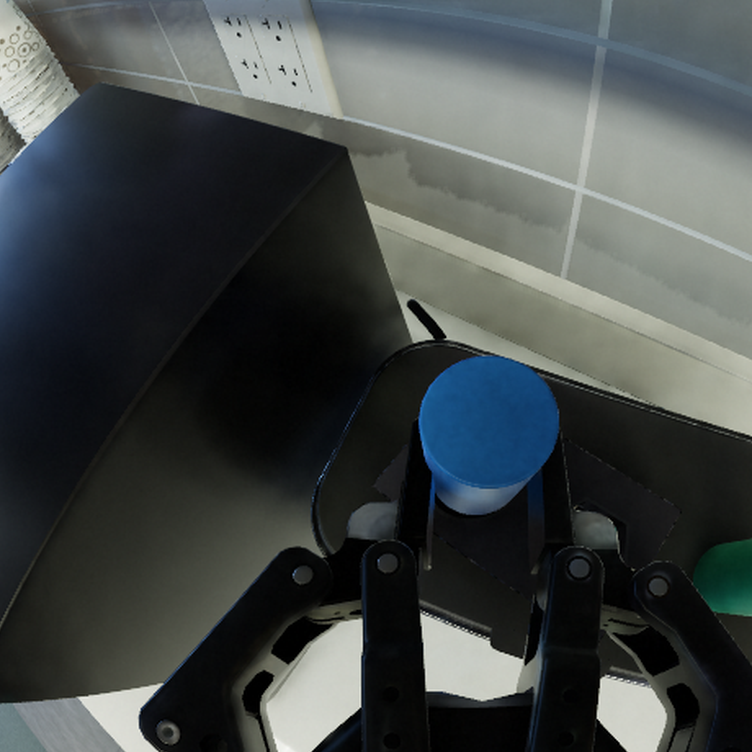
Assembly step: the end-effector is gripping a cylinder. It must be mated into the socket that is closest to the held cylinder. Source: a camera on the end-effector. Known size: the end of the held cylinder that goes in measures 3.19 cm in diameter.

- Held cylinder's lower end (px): (476, 469)
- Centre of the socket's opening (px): (470, 471)
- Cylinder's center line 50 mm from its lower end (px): (486, 433)
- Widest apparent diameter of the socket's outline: 96 px
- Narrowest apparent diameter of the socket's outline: 90 px
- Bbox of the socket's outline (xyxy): [422, 427, 517, 518]
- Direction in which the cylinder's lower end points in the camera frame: [0.01, 0.51, 0.86]
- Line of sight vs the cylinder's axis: 10°
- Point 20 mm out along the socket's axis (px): (467, 459)
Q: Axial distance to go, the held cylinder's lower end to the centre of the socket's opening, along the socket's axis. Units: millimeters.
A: Can't tell exactly from nearly end-on: probably 1 to 19 mm. A look from the side would help.
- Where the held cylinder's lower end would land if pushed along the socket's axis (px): (477, 473)
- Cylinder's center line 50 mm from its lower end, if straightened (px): (467, 429)
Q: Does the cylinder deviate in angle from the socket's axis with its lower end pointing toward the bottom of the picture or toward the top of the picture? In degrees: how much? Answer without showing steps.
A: Up, 1°
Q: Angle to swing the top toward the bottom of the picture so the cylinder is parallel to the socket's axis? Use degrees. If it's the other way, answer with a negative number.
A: -1
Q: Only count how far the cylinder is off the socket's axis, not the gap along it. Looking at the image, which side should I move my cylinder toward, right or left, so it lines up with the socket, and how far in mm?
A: Left, 2.3 mm
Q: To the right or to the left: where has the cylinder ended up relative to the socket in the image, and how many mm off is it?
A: To the right, 2.3 mm
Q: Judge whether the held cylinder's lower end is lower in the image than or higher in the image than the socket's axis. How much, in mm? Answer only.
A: Lower, 0.6 mm
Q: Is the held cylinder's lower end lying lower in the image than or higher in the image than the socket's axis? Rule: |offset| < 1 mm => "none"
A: none
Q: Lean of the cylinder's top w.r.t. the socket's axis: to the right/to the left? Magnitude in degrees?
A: Right, 5°
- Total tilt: 5°
